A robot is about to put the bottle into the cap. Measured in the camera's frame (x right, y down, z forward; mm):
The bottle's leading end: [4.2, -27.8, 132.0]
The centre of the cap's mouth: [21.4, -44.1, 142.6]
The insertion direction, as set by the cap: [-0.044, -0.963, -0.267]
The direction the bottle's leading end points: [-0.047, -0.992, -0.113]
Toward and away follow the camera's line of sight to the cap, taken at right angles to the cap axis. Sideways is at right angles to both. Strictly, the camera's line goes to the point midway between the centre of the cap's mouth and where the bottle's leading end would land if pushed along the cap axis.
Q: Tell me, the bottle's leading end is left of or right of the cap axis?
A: left

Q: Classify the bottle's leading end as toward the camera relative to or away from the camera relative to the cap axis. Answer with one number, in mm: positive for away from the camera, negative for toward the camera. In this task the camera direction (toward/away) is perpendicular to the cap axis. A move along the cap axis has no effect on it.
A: -16.1

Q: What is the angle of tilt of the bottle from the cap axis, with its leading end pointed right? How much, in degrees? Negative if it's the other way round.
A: -1.0

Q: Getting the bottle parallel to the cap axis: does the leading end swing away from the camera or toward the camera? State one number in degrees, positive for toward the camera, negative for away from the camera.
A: 8.9
